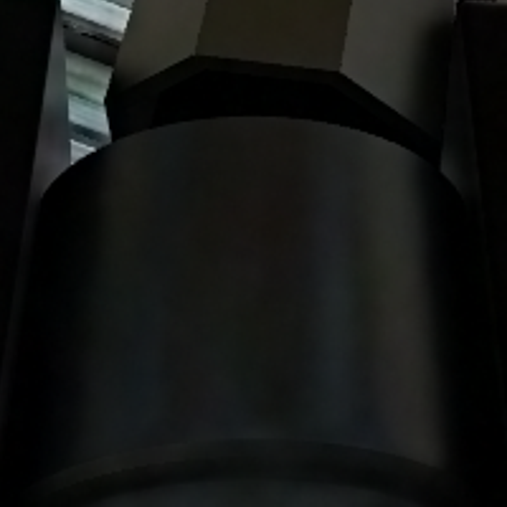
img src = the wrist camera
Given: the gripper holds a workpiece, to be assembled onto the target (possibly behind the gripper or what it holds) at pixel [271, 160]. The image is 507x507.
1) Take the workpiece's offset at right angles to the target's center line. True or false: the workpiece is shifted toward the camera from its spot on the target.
False

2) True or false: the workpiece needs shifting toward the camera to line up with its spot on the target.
True

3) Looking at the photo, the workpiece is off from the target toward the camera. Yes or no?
No

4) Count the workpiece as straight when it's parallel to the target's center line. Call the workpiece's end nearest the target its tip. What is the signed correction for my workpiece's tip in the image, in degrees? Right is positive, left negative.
9.6°

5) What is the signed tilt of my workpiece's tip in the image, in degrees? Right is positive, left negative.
-9.6°
